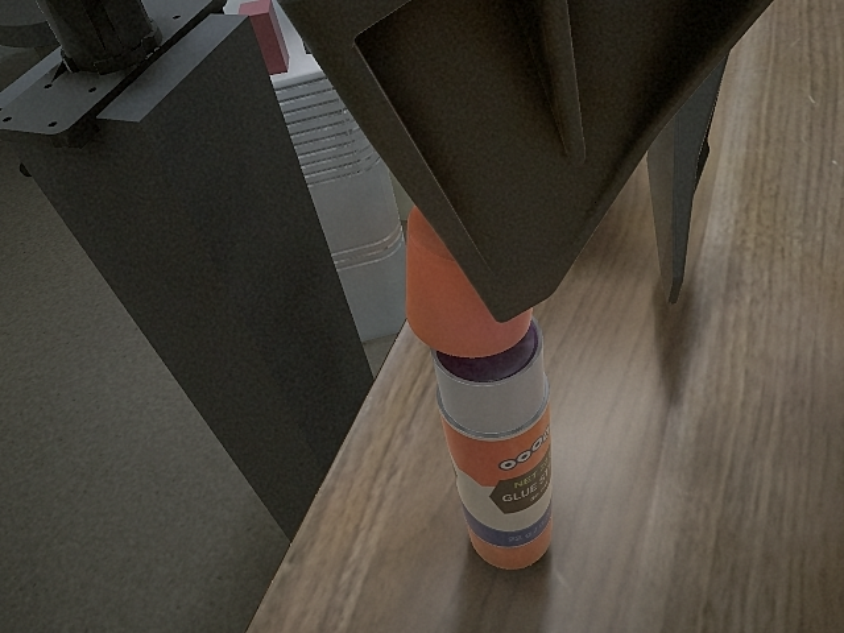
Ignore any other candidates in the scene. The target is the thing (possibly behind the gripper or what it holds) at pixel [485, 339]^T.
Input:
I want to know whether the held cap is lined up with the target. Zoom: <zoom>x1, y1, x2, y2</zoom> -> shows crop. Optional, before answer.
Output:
<zoom>320, 240, 540, 460</zoom>
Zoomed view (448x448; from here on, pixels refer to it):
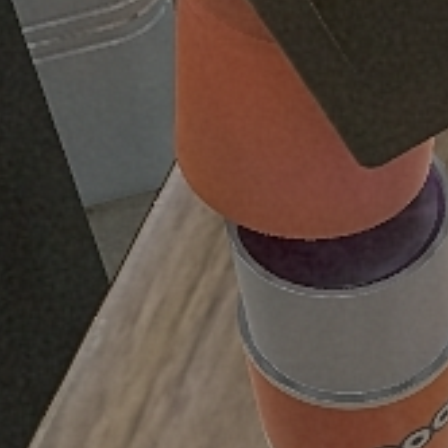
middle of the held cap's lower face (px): (302, 145)
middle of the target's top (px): (338, 202)
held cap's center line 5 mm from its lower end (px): (305, 110)
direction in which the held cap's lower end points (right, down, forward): [-0.01, 0.71, 0.71]
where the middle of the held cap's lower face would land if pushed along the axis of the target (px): (307, 175)
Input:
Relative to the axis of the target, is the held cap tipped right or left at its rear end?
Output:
right
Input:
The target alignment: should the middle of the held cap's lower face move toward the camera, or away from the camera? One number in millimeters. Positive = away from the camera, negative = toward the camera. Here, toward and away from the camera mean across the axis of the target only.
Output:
-4.4
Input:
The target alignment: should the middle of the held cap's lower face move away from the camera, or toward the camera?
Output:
toward
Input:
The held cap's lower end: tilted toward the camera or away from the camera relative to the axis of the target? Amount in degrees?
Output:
3° toward
